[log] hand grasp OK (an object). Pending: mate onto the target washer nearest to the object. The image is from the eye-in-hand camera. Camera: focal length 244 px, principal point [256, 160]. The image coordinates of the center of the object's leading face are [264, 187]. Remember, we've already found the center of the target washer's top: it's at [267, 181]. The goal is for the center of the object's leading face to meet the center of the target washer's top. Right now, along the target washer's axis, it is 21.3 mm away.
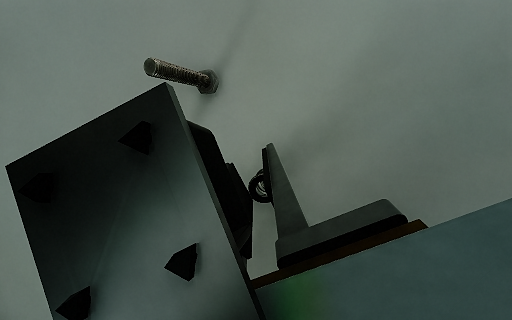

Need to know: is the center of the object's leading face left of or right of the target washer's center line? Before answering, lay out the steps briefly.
Leading end at [264, 187], target washer at [267, 181]
Gap along the axis ≈ 21.3 mm
Pushed straight on, it lands at [273, 179]
Its miss has a component of 6.0 px right
Scale that way ≈ 1.38 px/mm
Offset = 6.0 / 1.38 = 4.3 mm
Answer: right
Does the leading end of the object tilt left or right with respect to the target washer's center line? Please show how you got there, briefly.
Leading end at [264, 187]
10 mm back along its center line: [264, 195]
If it were straight, that would be at [258, 192]
The difference has a component of 5.3 px right
At about 1.65 px/mm, that's 5.3 / 1.65 = 3.2 mm
Its tail end leans asin(3.2 / 10) = 19° that way, so its leading end points left
Answer: left
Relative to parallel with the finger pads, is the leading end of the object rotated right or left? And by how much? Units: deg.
Unclear from this view: somewhere between 10° left and 62° right. A closer look or another angle would help.
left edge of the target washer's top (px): [254, 180]
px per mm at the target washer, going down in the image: 1.4
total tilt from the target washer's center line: 21°
